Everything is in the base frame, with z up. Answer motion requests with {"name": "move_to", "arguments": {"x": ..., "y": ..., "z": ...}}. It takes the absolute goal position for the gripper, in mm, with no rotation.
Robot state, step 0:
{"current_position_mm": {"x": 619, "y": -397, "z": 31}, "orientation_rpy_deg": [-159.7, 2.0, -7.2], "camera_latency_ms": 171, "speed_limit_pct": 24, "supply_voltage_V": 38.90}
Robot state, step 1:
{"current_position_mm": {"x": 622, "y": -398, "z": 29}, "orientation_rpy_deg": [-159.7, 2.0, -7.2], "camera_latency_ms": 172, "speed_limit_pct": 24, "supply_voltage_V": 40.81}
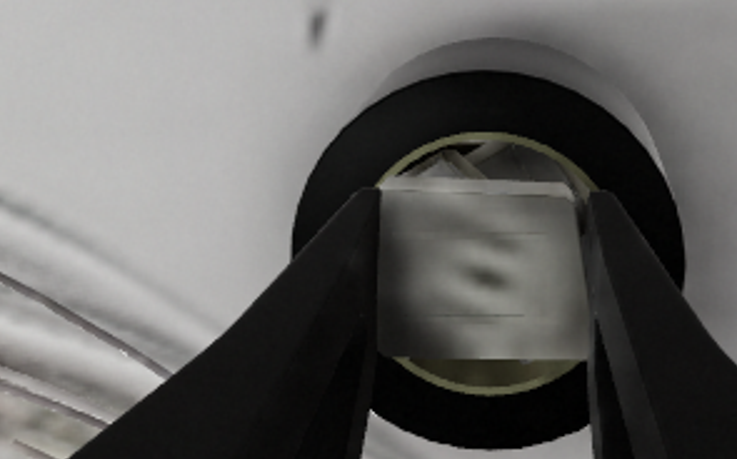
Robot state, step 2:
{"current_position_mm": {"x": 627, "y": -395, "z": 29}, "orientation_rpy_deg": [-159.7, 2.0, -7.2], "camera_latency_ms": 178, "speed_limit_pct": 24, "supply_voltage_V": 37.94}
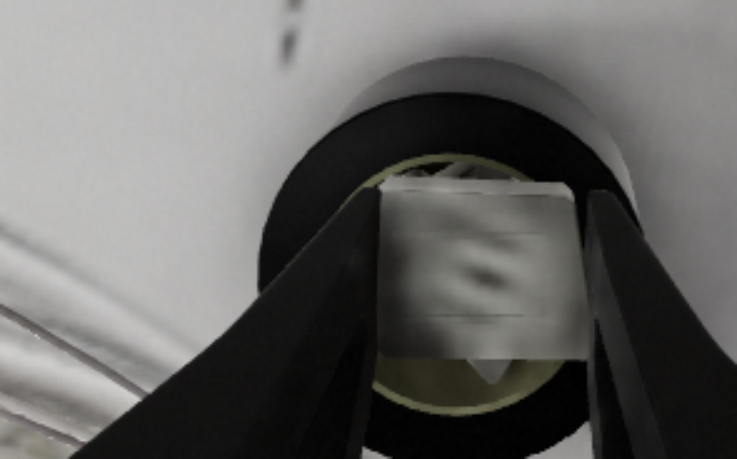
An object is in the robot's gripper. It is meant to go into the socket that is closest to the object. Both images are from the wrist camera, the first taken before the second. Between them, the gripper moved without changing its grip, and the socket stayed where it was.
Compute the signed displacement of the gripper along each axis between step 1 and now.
{"x": 5, "y": 3, "z": 0}
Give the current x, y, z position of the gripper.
{"x": 627, "y": -395, "z": 29}
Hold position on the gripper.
{"name": "move_to", "arguments": {"x": 627, "y": -395, "z": 29}}
